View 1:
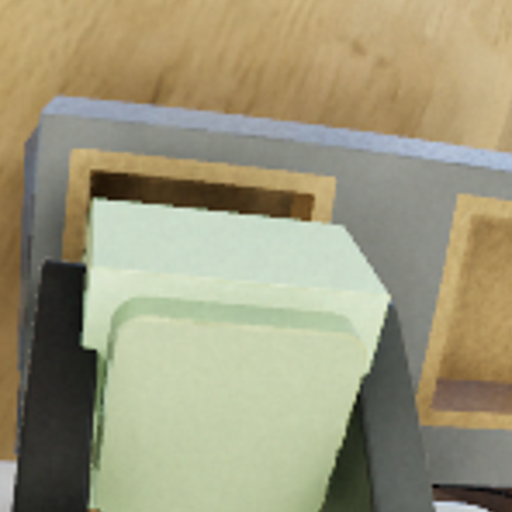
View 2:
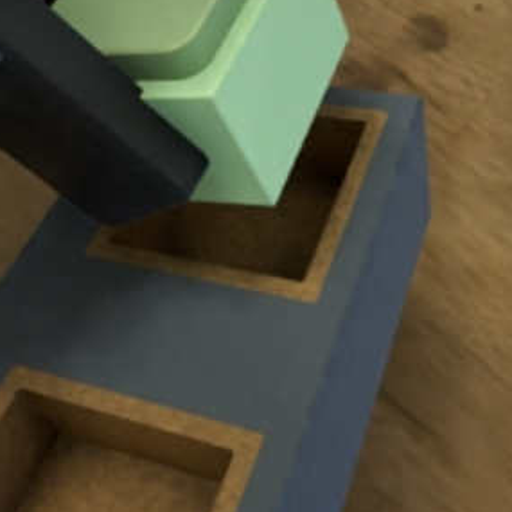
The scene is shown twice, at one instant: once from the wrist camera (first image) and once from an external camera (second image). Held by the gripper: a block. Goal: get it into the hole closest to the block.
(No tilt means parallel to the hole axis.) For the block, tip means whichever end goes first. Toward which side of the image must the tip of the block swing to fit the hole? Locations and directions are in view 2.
Left
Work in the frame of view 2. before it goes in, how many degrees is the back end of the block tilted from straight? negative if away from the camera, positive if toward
-3°
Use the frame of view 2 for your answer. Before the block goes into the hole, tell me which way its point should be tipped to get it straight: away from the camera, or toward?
Away
